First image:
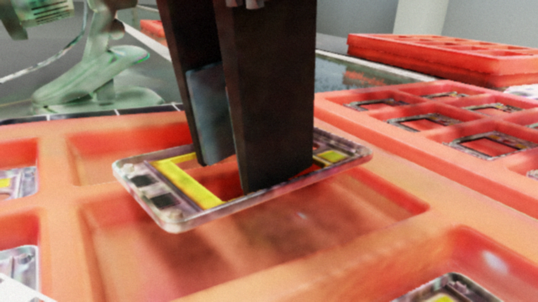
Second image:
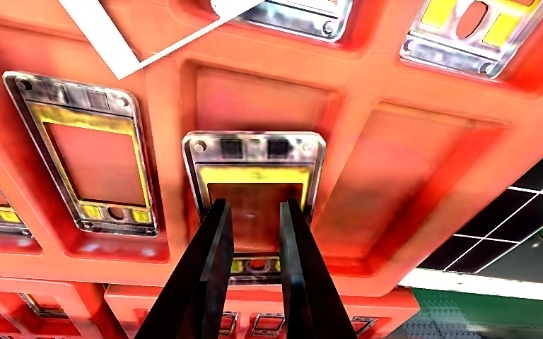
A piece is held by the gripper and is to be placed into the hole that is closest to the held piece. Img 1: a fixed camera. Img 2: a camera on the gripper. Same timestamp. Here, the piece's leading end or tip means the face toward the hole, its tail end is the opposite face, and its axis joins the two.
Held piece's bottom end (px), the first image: (253, 166)
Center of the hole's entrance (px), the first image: (260, 205)
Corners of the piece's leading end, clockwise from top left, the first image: (109, 173), (297, 128), (376, 161), (169, 240)
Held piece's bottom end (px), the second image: (257, 224)
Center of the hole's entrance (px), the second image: (246, 202)
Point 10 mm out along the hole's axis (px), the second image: (244, 216)
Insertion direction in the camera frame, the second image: [-0.03, -0.55, 0.84]
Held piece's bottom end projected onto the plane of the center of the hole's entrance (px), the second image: (257, 203)
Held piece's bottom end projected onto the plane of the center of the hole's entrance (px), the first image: (252, 198)
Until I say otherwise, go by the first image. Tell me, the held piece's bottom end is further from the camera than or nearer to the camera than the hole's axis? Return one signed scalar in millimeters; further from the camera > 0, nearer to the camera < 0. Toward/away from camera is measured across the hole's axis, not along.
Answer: +5
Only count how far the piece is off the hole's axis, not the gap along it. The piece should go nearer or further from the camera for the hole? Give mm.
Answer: Nearer, 5 mm.
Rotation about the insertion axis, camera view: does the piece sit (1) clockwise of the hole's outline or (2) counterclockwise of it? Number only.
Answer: 2
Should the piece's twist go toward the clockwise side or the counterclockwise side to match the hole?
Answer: clockwise
